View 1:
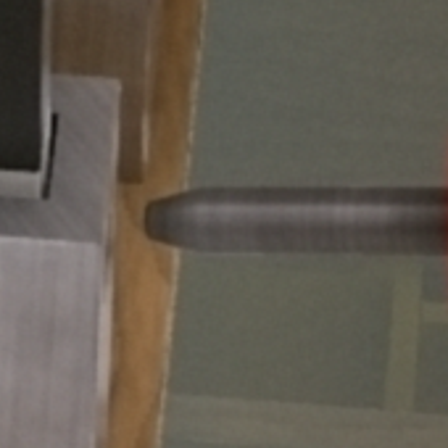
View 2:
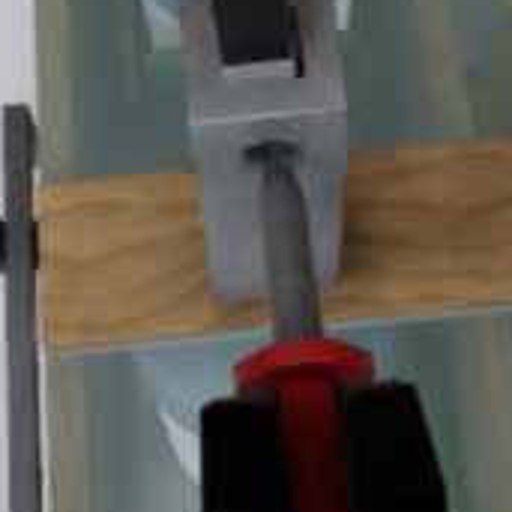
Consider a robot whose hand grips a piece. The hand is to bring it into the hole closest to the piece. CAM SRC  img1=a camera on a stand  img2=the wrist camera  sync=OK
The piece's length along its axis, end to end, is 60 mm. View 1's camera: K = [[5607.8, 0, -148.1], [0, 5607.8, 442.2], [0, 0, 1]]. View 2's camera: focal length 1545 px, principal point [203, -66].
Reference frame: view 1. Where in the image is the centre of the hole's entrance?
[106, 253]
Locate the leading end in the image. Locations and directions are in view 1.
[145, 220]
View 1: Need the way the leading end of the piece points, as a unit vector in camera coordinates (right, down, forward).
[-0.99, 0.00, 0.17]
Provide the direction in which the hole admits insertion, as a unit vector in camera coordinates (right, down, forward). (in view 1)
[-0.99, -0.08, 0.08]
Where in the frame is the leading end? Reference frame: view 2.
[276, 165]
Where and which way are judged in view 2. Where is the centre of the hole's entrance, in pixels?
[270, 155]
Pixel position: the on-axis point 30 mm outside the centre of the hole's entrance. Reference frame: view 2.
[297, 385]
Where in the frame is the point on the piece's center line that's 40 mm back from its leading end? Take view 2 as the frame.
[315, 479]
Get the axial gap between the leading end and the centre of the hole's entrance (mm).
3 mm
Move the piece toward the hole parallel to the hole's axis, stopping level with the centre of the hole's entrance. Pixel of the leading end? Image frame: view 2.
[274, 141]
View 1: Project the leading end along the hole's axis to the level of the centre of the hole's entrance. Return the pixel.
[108, 217]
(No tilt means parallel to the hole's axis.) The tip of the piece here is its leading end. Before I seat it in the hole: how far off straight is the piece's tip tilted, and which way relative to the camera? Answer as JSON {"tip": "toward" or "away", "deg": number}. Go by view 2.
{"tip": "away", "deg": 7}
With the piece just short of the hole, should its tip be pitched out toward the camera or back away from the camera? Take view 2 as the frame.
Out toward the camera
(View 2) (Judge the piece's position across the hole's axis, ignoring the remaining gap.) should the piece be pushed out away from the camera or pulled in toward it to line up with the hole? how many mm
pushed out away from the camera, 4 mm
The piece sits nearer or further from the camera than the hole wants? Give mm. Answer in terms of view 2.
Nearer, 4 mm.
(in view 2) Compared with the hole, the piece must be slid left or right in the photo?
Left
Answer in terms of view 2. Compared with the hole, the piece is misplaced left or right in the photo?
Right
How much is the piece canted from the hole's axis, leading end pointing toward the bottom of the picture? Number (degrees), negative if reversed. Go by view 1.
4
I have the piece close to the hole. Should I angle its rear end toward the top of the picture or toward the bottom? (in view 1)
Bottom
